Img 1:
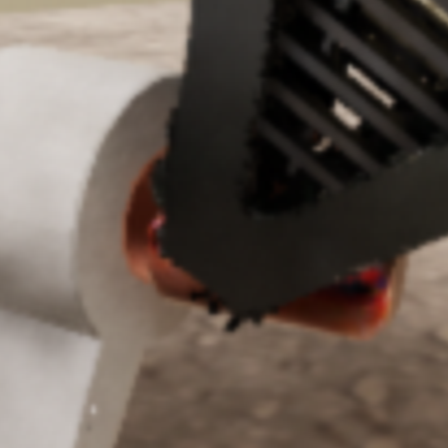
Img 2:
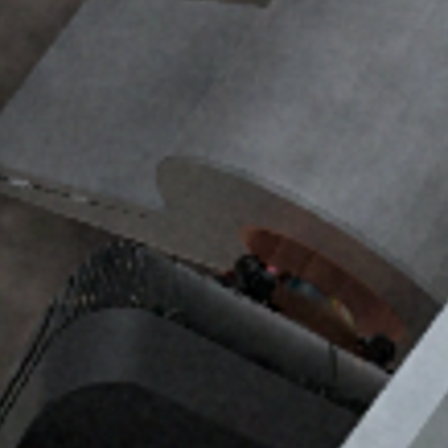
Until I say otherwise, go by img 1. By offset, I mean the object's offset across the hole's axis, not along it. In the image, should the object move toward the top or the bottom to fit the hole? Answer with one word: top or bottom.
top
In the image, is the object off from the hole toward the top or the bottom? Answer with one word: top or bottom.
bottom
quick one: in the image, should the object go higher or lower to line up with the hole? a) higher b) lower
a
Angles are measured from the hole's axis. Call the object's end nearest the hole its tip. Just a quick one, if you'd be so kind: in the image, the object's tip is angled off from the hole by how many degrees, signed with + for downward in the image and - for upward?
+3°
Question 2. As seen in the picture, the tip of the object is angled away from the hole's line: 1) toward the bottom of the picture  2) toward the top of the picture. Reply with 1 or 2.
1
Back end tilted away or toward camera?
away
